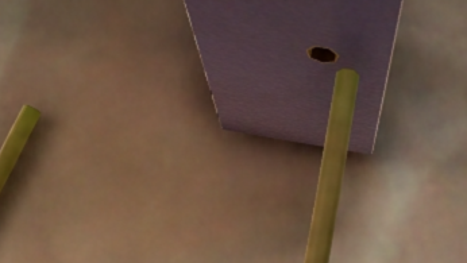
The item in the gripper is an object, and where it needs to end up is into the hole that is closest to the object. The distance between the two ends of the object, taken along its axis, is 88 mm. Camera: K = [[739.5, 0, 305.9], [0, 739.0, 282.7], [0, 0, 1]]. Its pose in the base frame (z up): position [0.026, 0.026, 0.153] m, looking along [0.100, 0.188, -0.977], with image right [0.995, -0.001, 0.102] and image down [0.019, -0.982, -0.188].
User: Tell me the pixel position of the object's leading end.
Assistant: (347, 74)
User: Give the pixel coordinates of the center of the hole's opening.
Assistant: (322, 54)
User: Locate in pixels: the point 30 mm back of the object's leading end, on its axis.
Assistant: (317, 243)
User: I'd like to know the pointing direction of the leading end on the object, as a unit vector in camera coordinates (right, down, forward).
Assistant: [0.17, -0.94, 0.29]
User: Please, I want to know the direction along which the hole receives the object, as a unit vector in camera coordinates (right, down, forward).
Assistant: [0.18, -0.96, 0.20]
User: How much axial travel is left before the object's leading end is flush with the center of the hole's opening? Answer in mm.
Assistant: 2.9 mm
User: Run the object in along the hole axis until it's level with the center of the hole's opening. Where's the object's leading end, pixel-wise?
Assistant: (350, 58)
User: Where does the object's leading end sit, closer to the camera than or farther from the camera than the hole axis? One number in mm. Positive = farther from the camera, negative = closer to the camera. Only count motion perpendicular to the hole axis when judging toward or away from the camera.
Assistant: -0.6
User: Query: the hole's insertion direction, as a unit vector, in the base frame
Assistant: [0.18, 0.98, 0.00]
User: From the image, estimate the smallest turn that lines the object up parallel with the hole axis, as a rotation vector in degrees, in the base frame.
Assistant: [5, -1, 0]
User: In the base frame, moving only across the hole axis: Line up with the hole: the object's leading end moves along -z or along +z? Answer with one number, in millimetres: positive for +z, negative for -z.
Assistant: -0.8
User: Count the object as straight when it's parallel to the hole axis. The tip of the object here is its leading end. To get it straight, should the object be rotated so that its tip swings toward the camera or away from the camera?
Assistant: Toward the camera
